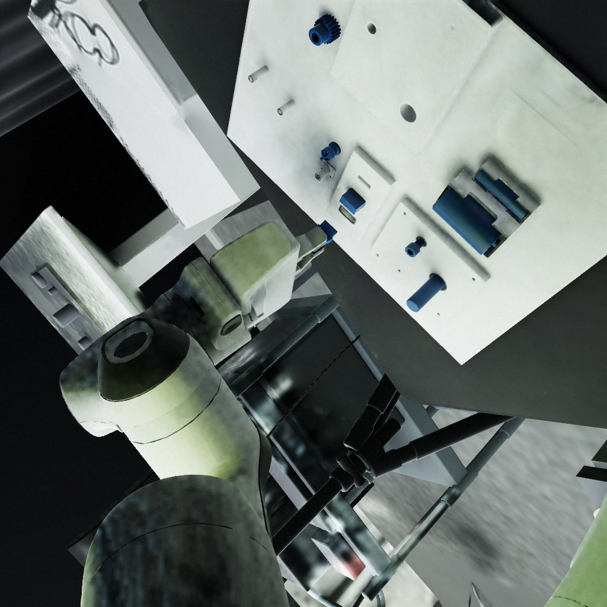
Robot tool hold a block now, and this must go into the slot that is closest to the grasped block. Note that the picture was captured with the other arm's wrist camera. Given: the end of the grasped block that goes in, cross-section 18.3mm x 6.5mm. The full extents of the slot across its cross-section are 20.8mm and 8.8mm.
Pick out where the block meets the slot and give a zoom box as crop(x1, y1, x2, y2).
crop(300, 180, 400, 280)
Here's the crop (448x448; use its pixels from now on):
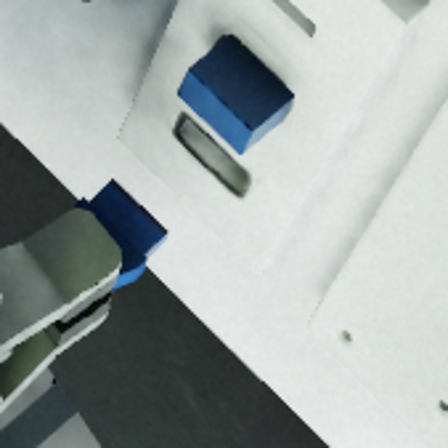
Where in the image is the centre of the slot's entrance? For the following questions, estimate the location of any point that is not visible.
[212, 155]
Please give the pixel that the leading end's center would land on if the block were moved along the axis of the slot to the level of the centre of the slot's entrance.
[205, 154]
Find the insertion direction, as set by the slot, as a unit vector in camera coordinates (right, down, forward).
[0.69, -0.60, 0.40]
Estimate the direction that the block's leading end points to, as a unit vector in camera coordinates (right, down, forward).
[0.70, -0.68, 0.21]
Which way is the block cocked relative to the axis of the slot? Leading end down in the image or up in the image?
up
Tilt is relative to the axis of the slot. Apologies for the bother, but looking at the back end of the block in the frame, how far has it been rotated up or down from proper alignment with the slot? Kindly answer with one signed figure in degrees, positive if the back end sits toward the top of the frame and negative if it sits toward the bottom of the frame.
-4°
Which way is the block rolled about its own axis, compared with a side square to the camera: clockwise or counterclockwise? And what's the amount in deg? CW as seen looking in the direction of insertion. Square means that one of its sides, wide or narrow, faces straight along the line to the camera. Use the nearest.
counterclockwise, 10°
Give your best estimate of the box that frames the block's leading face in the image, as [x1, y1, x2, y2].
[110, 177, 169, 240]
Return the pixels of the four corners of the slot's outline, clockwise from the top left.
[185, 116], [247, 177], [238, 195], [176, 134]
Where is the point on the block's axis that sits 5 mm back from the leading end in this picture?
[124, 223]
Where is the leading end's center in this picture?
[139, 209]
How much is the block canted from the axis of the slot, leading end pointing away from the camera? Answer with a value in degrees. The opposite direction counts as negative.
-11
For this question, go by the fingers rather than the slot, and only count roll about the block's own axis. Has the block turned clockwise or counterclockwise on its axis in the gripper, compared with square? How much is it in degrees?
0°
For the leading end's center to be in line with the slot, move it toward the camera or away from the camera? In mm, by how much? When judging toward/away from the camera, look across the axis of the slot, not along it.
toward, 2.1 mm
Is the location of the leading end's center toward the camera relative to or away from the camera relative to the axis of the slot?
away
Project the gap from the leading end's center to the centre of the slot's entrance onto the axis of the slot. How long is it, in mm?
23.0 mm
